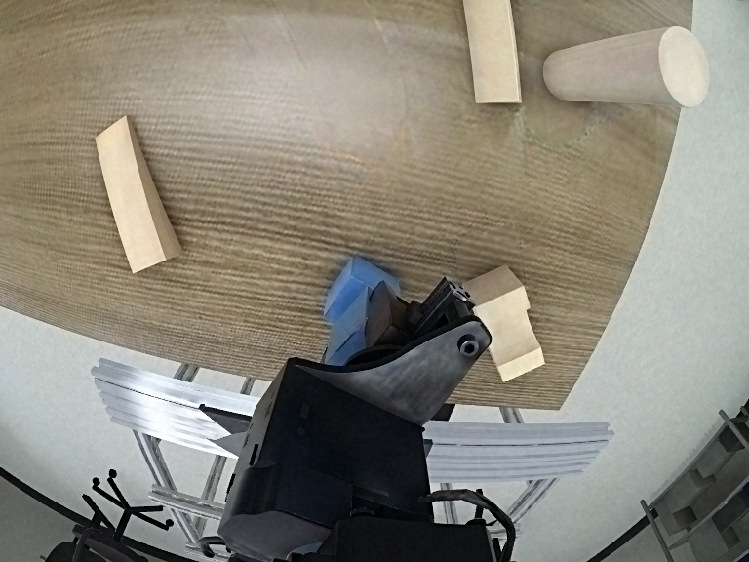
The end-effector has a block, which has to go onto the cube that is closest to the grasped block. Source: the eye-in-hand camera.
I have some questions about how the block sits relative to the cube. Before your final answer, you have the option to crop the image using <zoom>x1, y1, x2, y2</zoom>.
<zoom>260, 210, 440, 390</zoom>
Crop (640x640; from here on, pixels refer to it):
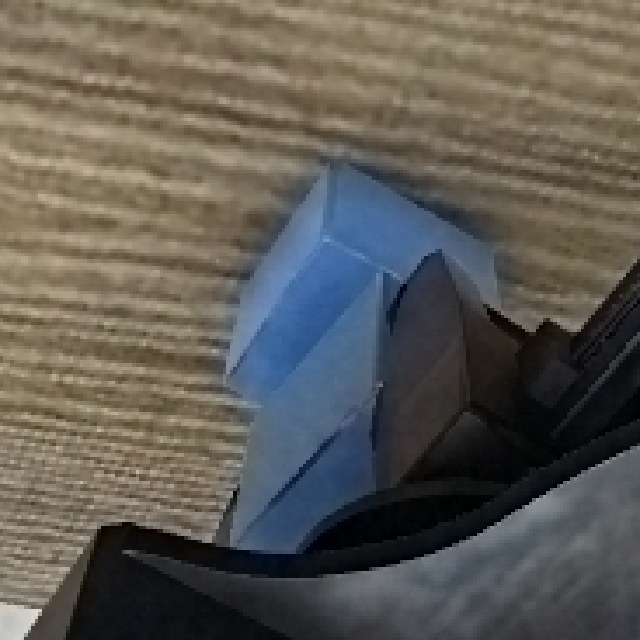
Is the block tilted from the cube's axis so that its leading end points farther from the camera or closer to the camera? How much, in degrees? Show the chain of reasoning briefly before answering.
If it were straight, the block would be seen about 33° from end-on
It's seen about 32° from end-on
Its rear end leans 33 - 32 = 1° closer to the camera, so its leading end points farther from the camera
So: farther, 1°
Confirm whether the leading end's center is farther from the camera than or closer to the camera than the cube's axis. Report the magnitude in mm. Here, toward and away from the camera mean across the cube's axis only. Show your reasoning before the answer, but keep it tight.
Leading end at x=399, y=404, cube at x=361, y=362
Gap along the axis ≈ 10.7 mm
Pushed straight on, it lands at x=398, y=363
Its miss has a component of 0.8 px farther from the camera
Scale that way ≈ 5.97 px/mm
Offset = 0.8 / 5.97 = 0.1 mm
So: farther, 0.1 mm
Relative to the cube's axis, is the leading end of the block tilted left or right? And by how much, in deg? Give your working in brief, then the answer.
Leading end at x=399, y=404
10 mm back along its center line: x=398, y=444
If it were straight, that would be at x=399, y=446
The difference has a component of 0.7 px left
At about 7.79 px/mm, that's 0.7 / 7.79 = 0.1 mm
Its rear end leans asin(0.1 / 10) = 1° that way, so its leading end points right
So: right, 1°
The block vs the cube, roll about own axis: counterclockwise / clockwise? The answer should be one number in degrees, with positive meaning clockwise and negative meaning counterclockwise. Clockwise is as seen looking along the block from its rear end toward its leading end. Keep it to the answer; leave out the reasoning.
6
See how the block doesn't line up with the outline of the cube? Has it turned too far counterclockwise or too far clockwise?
clockwise
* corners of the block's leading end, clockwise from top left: x=382, y=266, x=552, y=388, x=413, y=526, x=247, y=418
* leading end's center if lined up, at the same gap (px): x=360, y=402
